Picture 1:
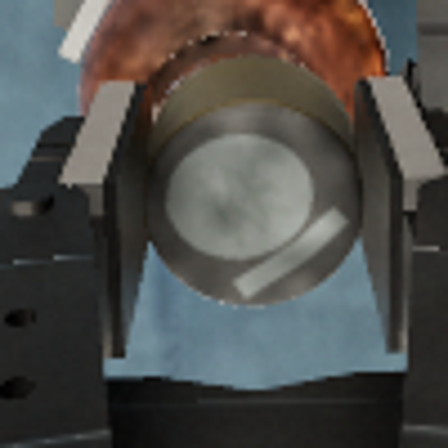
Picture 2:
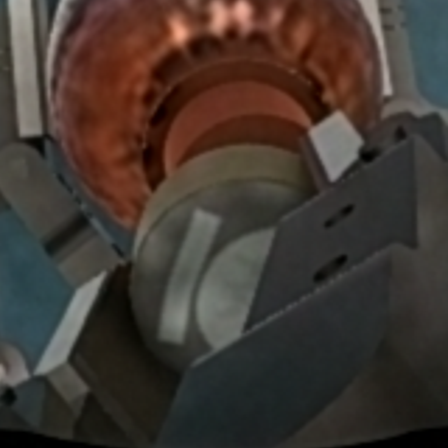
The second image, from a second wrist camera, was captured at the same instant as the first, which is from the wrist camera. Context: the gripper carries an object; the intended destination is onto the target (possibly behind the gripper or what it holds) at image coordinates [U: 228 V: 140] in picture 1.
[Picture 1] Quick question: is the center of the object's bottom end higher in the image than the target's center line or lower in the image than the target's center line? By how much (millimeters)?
Higher, 1 mm
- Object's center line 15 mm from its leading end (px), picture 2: (250, 289)
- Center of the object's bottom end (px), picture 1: (252, 155)
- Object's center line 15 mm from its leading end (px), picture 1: (254, 199)
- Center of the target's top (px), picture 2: (255, 192)
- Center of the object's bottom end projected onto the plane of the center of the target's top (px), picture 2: (235, 209)
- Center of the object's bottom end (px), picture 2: (249, 254)
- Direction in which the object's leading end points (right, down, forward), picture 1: [-0.03, -0.20, 0.98]
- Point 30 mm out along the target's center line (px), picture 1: (224, 181)
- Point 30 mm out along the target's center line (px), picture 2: (288, 285)
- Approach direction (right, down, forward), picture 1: [-0.02, -0.01, 1.00]
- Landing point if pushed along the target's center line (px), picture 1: (252, 137)

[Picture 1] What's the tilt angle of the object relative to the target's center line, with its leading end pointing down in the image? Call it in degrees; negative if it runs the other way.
-11

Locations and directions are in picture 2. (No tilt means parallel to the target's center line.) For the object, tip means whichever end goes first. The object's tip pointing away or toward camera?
away

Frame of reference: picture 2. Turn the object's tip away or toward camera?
toward

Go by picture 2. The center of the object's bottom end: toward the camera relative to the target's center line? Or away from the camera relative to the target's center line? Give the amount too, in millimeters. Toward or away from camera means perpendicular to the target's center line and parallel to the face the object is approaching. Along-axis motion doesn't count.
Away, 2 mm

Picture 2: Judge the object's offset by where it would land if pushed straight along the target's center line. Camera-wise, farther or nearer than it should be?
Farther
